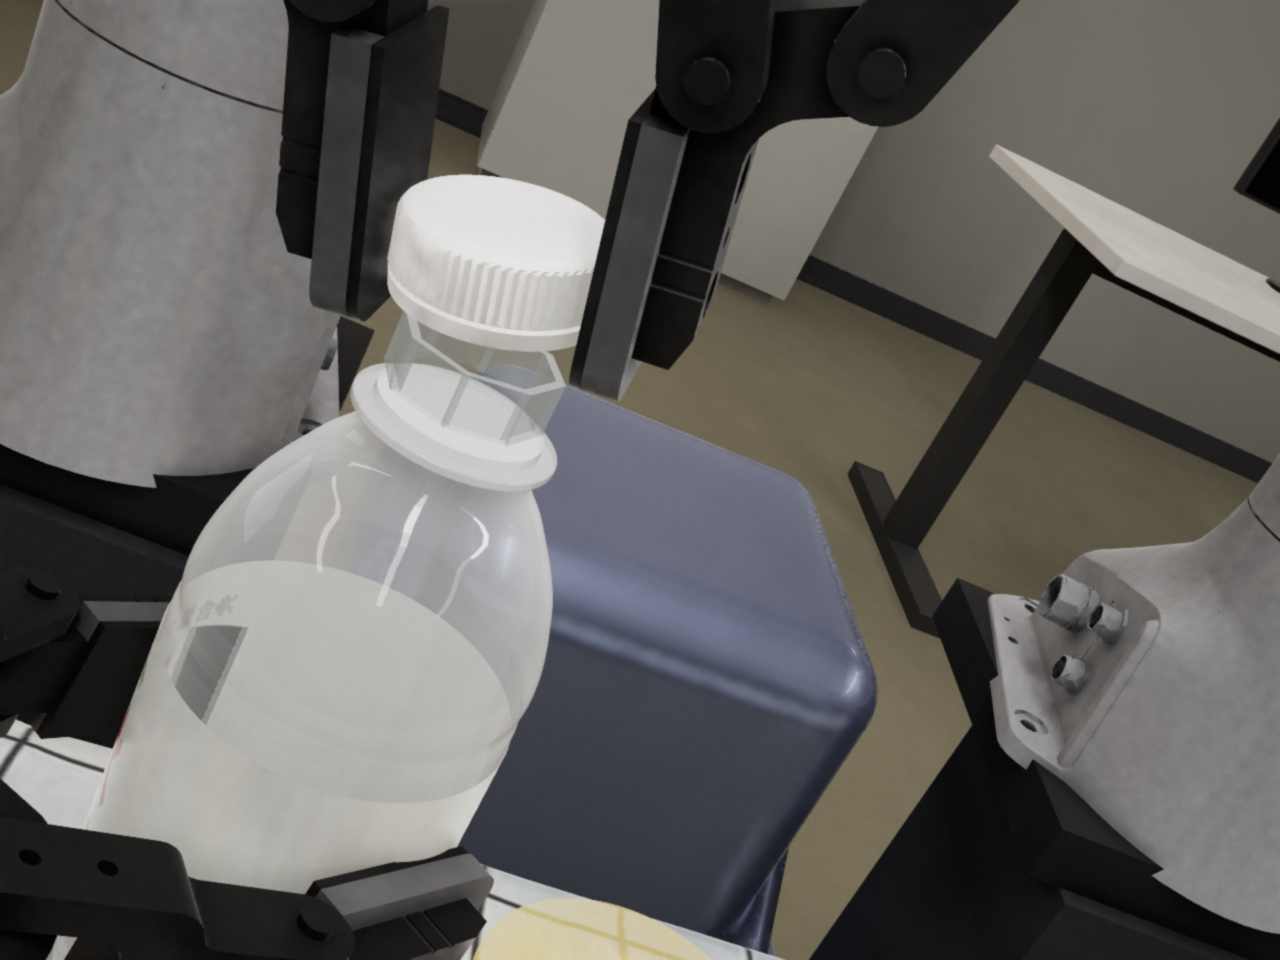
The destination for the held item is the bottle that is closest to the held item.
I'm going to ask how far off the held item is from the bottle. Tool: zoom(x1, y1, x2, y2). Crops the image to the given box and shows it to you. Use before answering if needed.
zoom(290, 160, 660, 530)
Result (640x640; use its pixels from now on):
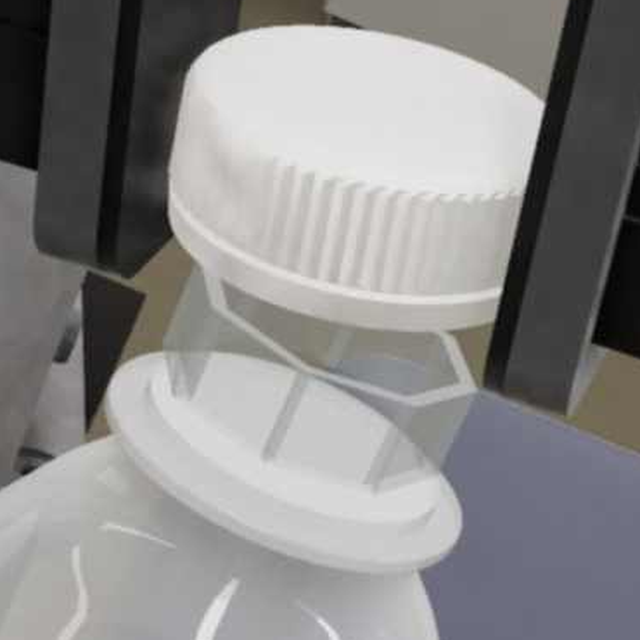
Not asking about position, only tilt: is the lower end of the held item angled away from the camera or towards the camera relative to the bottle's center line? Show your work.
If it were straight, the held item would be seen about 71° from end-on
It's seen about 65° from end-on
Its rear end leans 71 - 65 = 6° towards the camera, so its lower end points away from the camera
So: Away
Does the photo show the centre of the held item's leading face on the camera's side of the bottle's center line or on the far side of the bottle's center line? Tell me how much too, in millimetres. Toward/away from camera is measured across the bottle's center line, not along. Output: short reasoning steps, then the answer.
Lower end at (355, 241), bottle at (337, 323)
Gap along the axis ≈ 7.8 mm
Pushed straight on, it lands at (317, 326)
Its miss has a component of 11.4 px towards the camera
Scale that way ≈ 4.59 px/mm
Offset = 11.4 / 4.59 = 2.5 mm
So: Camera's side, 2.5 mm
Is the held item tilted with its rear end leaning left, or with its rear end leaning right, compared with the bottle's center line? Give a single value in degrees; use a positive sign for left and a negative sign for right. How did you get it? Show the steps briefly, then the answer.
Lower end at (355, 241)
10 mm back along its center line: (378, 123)
If it were straight, that would be at (406, 128)
The difference has a component of 27.5 px left
At about 13.32 px/mm, that's 27.5 / 13.32 = 2.1 mm
Its rear end leans asin(2.1 / 10) = 12° that way, so its lower end points right
So: 12
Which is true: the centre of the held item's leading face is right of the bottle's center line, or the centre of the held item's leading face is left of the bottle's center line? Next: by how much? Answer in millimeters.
Left, 1.3 mm
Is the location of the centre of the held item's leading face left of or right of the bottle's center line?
Left
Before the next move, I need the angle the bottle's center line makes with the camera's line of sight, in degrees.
69°
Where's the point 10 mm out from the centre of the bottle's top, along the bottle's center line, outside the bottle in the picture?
(386, 214)
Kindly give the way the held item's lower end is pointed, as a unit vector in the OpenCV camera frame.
[-0.22, 0.83, 0.51]
